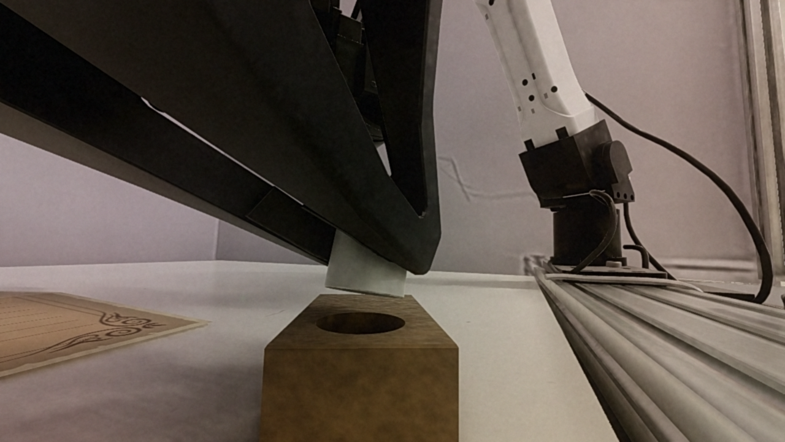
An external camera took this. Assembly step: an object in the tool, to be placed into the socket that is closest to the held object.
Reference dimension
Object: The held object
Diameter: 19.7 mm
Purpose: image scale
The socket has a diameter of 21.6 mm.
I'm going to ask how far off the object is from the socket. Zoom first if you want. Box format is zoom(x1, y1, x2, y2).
zoom(290, 180, 470, 360)
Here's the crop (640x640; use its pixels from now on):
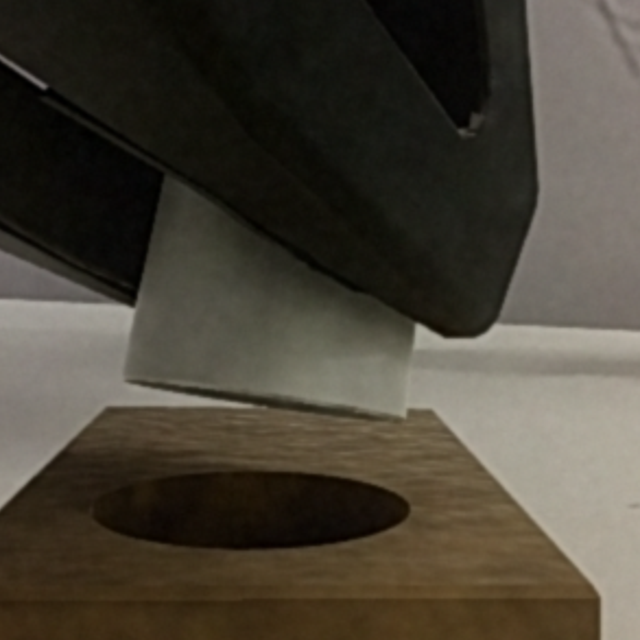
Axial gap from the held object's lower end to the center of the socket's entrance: 6.9 mm
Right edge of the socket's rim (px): (409, 504)
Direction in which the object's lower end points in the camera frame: [-0.14, 0.95, -0.28]
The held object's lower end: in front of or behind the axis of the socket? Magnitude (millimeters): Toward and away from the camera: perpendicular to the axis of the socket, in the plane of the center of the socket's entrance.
0.1 mm in front
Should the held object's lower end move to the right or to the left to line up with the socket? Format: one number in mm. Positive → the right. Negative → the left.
-0.5
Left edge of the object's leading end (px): (120, 381)
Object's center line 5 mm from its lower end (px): (275, 329)
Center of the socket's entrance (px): (252, 504)
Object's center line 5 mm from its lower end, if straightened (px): (265, 328)
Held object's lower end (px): (263, 402)
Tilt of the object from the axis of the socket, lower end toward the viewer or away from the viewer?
Toward
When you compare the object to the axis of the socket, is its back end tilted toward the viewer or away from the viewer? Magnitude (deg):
10 deg away
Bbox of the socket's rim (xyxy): [90, 470, 410, 549]
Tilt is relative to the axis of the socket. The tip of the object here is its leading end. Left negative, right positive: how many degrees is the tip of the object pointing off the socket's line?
-8°
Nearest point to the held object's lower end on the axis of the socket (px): (255, 401)
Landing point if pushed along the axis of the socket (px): (260, 504)
